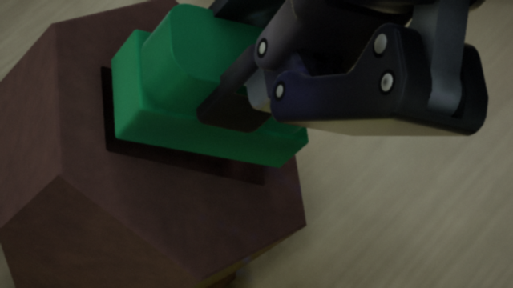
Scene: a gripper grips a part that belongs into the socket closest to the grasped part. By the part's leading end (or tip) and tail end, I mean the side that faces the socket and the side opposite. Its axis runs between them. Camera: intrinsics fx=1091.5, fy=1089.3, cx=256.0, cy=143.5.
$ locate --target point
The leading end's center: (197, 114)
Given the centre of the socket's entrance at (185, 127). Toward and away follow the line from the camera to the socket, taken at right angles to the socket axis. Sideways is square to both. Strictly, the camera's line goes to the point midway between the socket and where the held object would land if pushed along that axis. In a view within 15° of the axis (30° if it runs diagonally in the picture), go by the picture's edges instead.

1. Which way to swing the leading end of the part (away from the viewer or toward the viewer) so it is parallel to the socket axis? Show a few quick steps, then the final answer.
If it were straight, the part would be seen about 47° from end-on
It's seen about 42° from end-on
Its tail end leans 47 - 42 = 5° toward the viewer, so its leading end points away from the viewer
=> Toward
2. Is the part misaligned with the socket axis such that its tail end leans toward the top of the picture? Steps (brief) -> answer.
Leading end at (197, 114)
10 mm back along its center line: (211, 99)
If it were straight, that would be at (214, 100)
The difference has a component of 2.1 px toward the top of the picture
At about 2.98 px/mm, that's 2.1 / 2.98 = 0.7 mm
Its tail end leans asin(0.7 / 10) = 4° that way, so its leading end points toward the bottom of the picture
=> Yes
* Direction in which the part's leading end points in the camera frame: [-0.50, 0.47, 0.73]
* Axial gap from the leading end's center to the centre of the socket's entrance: 9.1 mm
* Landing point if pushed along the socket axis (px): (183, 126)
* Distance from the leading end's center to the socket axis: 0.7 mm
